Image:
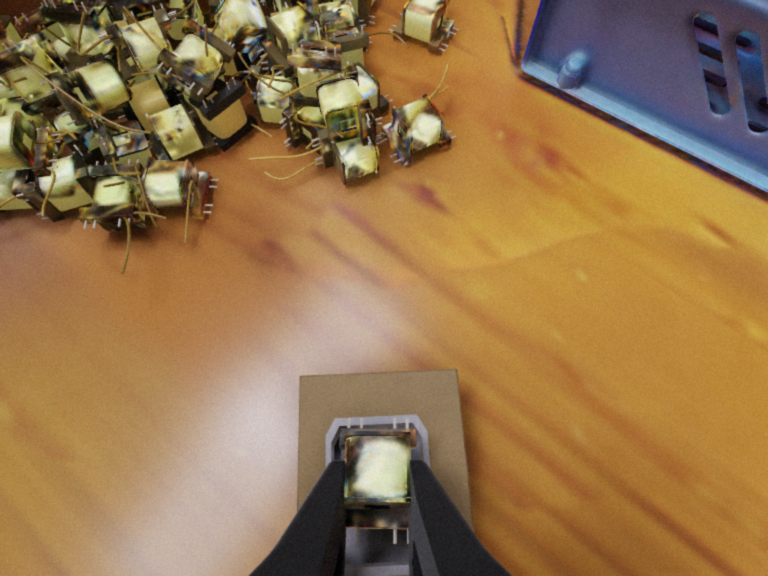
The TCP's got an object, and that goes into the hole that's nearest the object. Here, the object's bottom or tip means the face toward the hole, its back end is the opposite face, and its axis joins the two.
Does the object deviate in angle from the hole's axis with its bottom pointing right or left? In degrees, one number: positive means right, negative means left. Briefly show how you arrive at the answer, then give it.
Bottom at [377, 478]
10 mm back along its center line: [377, 469]
If it were straight, that would be at [377, 475]
The difference has a component of 0.3 px right
At about 4.97 px/mm, that's 0.3 / 4.97 = 0.1 mm
Its back end leans asin(0.1 / 10) = 1° that way, so its bottom points left
Final answer: -1

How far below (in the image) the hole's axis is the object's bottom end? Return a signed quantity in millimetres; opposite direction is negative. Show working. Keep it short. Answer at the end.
Bottom at [377, 478], hole at [378, 491]
Gap along the axis ≈ 9.2 mm
Pushed straight in, it lands at [377, 480]
Its miss has a component of 10.8 px toward the top of the picture
Scale that way ≈ 4.58 px/mm
Offset = 10.8 / 4.58 = 2.4 mm
Final answer: -2.4

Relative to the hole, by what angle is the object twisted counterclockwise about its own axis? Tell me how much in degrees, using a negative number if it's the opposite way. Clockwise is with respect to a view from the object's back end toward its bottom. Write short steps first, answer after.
Across its bottom, its midline runs from [338, 478] to [416, 479]
Matched to the hole, that would run from [338, 480] to [416, 476]
So it's rolled about 3° clockwise
Final answer: -3

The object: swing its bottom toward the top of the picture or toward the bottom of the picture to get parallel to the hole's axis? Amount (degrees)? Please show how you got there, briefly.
Bottom at [377, 478]
10 mm back along its center line: [377, 469]
If it were straight, that would be at [377, 475]
The difference has a component of 6.2 px toward the top of the picture
At about 5.28 px/mm, that's 6.2 / 5.28 = 1.2 mm
Its back end leans asin(1.2 / 10) = 7° that way, so its bottom points toward the bottom of the picture
Final answer: 7° up

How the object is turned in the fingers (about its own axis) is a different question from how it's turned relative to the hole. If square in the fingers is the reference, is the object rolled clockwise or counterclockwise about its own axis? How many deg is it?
1° clockwise

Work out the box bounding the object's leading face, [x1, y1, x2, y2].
[335, 419, 417, 544]

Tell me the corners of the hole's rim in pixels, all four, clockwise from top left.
[331, 426], [421, 422], [431, 563], [331, 568]

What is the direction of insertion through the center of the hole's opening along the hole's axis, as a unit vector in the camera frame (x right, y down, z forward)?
[-0.01, 0.40, 0.92]

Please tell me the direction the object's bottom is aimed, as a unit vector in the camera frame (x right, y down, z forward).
[-0.01, 0.51, 0.86]

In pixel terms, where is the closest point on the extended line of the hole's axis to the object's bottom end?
[378, 490]
